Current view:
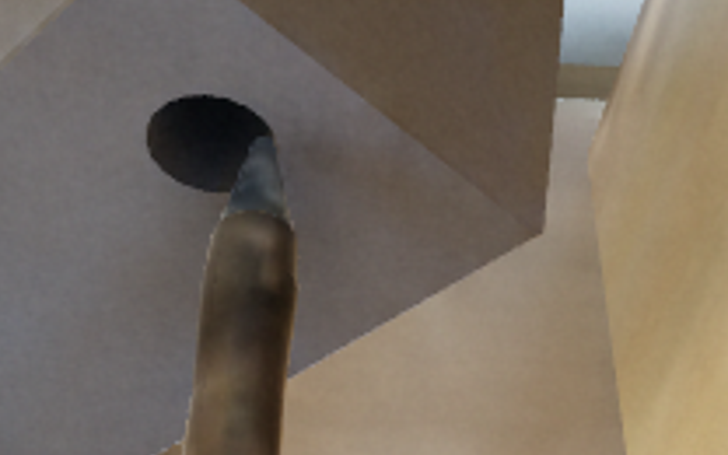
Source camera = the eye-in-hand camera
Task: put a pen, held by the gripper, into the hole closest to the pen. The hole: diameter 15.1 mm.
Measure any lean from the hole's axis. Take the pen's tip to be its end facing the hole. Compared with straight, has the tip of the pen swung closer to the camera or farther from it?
closer
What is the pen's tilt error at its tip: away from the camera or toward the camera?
The tip is off by 2.1° toward the camera.
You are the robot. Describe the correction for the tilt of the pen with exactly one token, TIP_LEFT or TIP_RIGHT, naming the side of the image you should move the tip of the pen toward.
TIP_RIGHT
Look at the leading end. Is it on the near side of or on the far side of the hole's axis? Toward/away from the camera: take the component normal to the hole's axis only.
near side
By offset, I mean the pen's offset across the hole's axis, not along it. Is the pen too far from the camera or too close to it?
Too close to the camera, by 4.3 mm.
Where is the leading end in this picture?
(264, 142)
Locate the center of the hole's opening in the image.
(211, 145)
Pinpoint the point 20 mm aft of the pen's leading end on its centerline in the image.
(250, 290)
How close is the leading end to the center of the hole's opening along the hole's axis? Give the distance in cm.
0.20 cm
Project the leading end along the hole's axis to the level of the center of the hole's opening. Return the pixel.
(266, 129)
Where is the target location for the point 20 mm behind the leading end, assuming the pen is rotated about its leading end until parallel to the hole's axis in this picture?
(237, 284)
